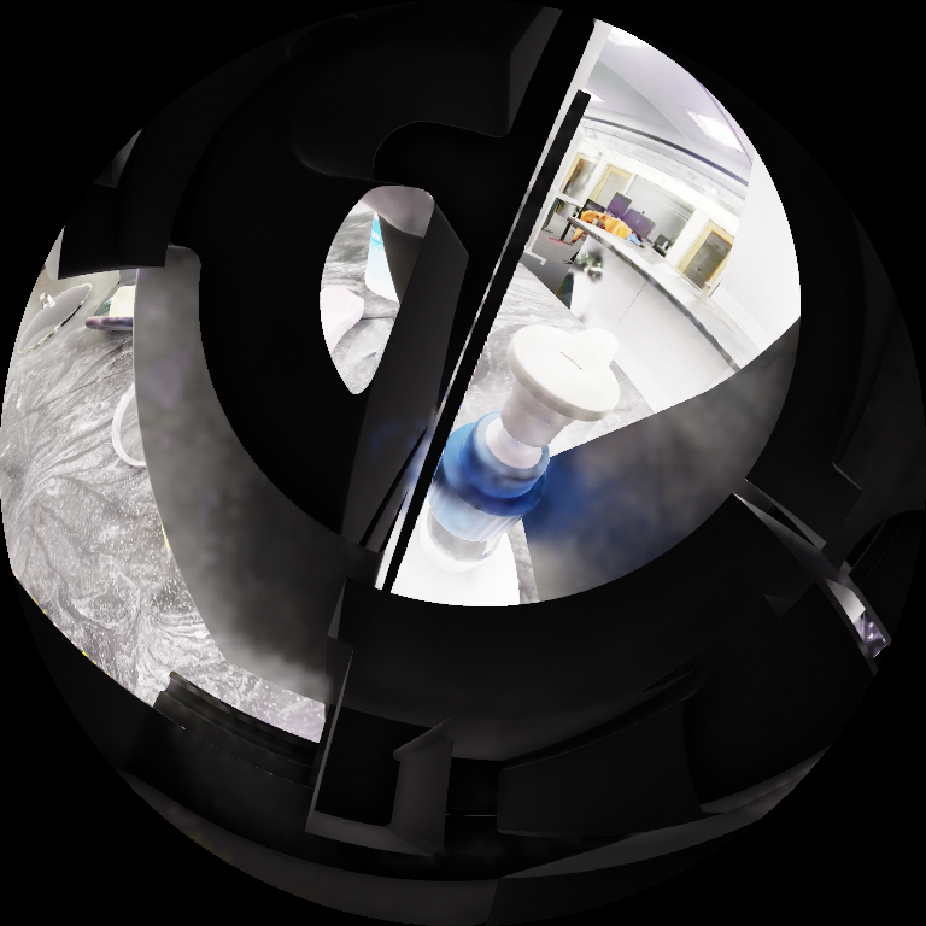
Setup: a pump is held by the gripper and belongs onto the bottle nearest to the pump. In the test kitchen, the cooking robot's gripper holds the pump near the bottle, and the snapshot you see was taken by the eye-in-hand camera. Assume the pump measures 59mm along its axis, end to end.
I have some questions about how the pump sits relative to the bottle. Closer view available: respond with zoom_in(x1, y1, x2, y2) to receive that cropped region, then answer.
zoom_in(350, 310, 650, 610)
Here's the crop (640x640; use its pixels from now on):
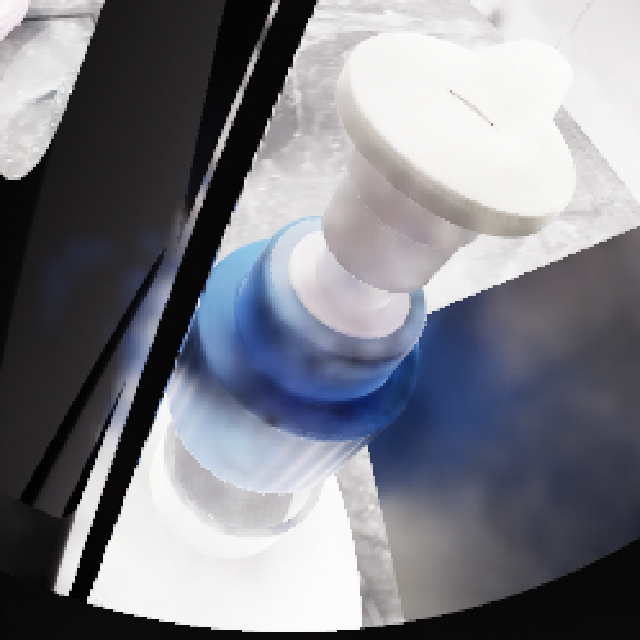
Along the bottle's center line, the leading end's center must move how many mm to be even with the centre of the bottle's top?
7 mm
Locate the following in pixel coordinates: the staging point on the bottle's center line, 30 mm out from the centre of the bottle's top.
(320, 367)
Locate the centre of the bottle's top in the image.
(247, 456)
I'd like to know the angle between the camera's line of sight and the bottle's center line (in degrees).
26.8°
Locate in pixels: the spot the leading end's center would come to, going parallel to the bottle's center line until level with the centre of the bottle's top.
(250, 420)
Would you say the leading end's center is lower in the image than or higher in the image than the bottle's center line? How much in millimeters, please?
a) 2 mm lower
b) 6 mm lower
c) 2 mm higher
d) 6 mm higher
d
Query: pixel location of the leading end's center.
(265, 400)
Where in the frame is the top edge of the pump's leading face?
(263, 315)
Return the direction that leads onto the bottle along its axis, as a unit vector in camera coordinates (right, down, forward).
[-0.28, 0.51, 0.81]
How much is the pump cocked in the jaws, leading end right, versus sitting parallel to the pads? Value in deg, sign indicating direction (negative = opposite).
0.3
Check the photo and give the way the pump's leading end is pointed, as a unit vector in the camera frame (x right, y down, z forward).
[-0.28, 0.52, 0.81]
